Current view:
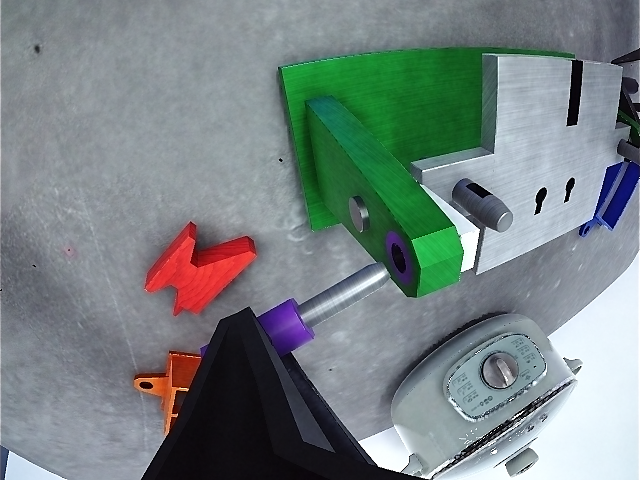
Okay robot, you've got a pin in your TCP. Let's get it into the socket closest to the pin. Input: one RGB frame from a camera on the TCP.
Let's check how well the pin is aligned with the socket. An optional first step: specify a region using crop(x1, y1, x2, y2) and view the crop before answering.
crop(290, 190, 450, 350)
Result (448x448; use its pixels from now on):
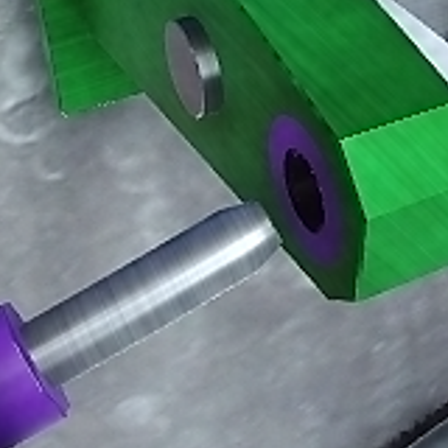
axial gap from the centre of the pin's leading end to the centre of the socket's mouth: 6.1 mm
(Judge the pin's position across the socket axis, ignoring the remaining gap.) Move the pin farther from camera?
Yes
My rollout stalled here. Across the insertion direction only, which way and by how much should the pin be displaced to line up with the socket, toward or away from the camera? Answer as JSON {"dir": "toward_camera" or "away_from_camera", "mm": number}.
{"dir": "away_from_camera", "mm": 2.9}
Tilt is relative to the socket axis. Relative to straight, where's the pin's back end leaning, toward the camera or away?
It's leaning away from the camera.
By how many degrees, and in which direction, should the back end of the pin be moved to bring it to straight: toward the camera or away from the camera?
8°, toward the camera
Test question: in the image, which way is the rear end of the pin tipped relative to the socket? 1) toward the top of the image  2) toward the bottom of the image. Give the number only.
2
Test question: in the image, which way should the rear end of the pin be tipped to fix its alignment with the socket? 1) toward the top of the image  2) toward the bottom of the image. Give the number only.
1
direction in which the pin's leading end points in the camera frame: [0.86, -0.50, 0.02]
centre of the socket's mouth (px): (304, 190)
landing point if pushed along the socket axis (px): (318, 205)
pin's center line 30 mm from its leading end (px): (29, 361)
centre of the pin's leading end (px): (268, 222)
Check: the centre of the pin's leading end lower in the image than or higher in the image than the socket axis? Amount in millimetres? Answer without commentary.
lower, 2.0 mm
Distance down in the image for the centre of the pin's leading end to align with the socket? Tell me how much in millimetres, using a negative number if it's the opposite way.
-2.0
